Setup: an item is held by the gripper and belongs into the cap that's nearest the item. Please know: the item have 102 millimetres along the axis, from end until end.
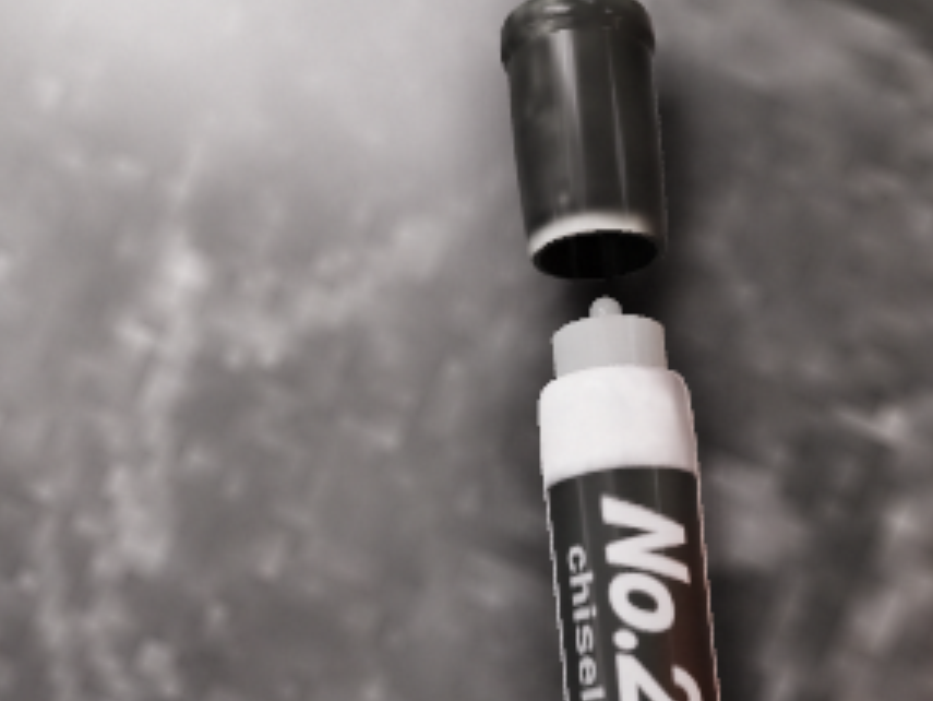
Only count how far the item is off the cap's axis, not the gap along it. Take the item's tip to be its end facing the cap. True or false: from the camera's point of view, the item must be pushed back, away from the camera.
False
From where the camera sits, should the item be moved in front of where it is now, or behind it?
in front
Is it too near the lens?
No
